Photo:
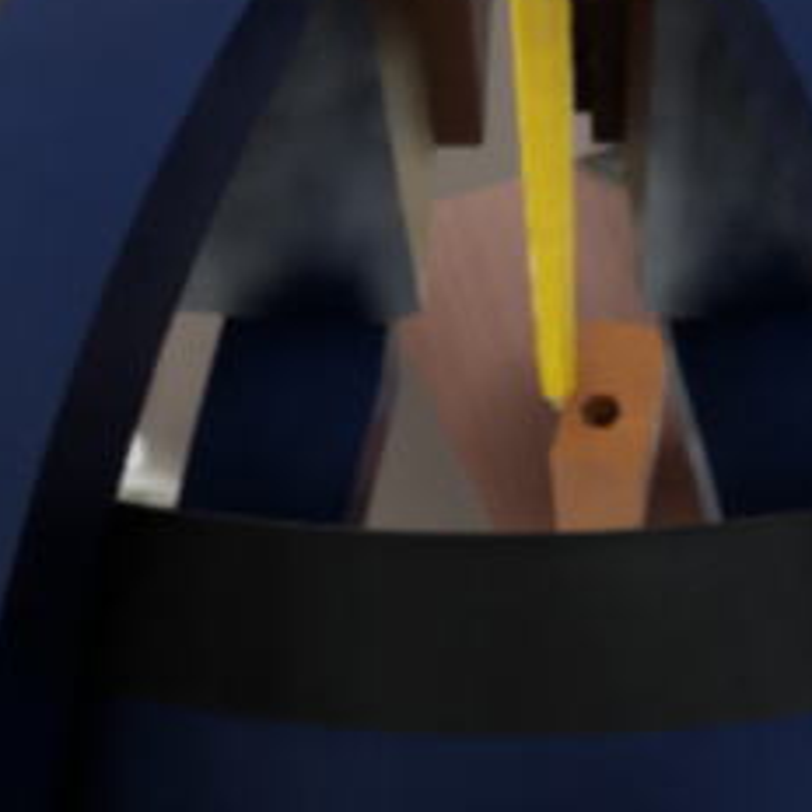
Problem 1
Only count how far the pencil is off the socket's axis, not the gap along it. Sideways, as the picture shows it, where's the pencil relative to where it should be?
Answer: Too far left

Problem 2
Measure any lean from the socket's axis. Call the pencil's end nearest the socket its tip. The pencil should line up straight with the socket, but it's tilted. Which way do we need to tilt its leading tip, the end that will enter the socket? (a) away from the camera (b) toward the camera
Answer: b

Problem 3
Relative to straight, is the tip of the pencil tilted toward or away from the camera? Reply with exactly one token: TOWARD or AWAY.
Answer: AWAY

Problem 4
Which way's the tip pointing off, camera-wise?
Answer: Away from the camera.
